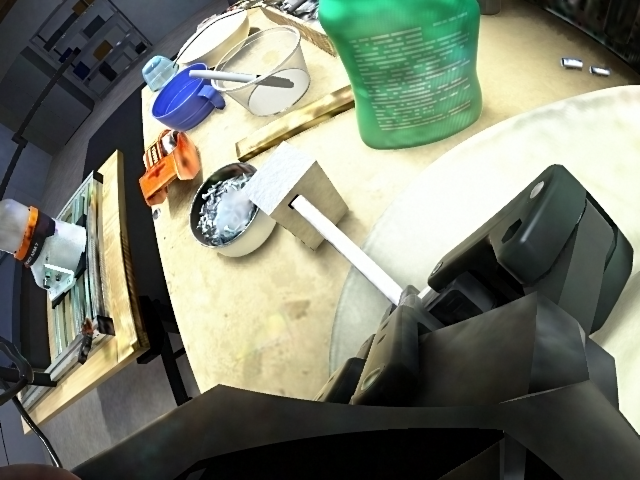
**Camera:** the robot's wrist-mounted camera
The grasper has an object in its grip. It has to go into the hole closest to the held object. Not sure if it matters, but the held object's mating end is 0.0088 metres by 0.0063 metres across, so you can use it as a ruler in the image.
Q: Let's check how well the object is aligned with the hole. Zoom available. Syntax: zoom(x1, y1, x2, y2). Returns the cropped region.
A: zoom(240, 150, 340, 250)
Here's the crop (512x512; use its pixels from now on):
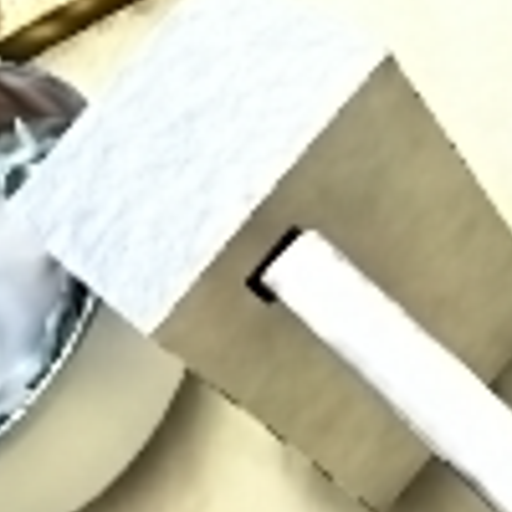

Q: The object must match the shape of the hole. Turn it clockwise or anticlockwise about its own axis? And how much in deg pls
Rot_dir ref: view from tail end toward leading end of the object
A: Hard to tell from this view: somewhere between 21° clockwise and 8° anticlockwise. I'd look again from closer, or from another side.

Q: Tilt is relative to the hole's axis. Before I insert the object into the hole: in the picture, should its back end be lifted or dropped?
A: Lifted

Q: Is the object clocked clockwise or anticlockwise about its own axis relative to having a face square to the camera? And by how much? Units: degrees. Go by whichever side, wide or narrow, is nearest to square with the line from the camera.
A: Hard to tell from this view: somewhere between 16° clockwise and 13° anticlockwise. A closer look or another angle would help.

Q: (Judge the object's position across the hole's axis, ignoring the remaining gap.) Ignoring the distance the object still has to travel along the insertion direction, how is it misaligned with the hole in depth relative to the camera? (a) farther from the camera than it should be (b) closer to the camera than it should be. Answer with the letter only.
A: b

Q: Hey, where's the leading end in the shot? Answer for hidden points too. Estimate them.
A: [294, 262]

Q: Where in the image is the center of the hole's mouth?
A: [281, 265]

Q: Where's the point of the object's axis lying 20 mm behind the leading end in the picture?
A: [397, 360]

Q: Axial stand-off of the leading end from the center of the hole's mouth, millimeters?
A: 7.1 mm

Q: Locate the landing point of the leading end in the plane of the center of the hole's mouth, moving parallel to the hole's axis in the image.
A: [256, 235]
